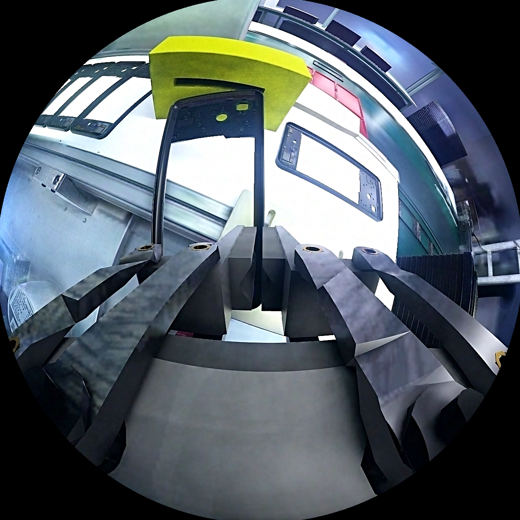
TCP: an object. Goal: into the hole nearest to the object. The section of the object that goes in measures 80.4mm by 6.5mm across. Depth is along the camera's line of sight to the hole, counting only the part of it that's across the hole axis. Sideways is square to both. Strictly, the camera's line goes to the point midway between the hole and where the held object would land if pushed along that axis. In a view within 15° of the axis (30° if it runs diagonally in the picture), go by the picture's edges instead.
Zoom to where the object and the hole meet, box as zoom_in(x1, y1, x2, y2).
zoom_in(90, 50, 310, 270)
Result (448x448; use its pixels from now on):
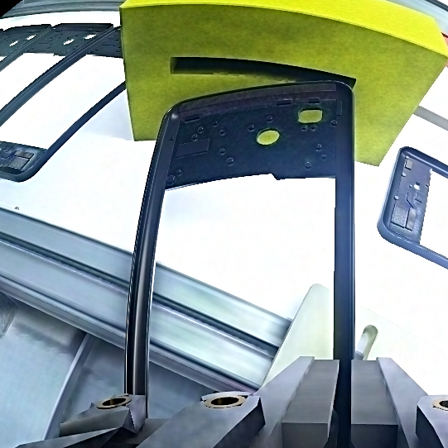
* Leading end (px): (256,90)
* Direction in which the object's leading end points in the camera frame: [0.00, -1.00, -0.08]
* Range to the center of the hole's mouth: 19.1 cm
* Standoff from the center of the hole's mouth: 16.7 mm
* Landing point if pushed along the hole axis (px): (261,73)
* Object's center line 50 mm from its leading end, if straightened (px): (238,164)
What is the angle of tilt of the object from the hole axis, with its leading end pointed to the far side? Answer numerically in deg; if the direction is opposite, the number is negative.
-10
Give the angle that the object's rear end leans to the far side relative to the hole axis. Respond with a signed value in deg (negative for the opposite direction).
+10
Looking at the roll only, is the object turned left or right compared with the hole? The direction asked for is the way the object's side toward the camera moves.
Left
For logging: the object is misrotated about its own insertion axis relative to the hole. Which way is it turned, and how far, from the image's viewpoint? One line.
counterclockwise 19 degrees
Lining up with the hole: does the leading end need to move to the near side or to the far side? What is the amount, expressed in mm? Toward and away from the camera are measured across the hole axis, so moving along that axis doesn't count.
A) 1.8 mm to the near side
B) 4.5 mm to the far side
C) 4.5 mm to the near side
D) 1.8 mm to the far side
A
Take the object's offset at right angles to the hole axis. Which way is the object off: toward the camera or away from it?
Away from the camera, 1.8 mm.
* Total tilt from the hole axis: 10 deg
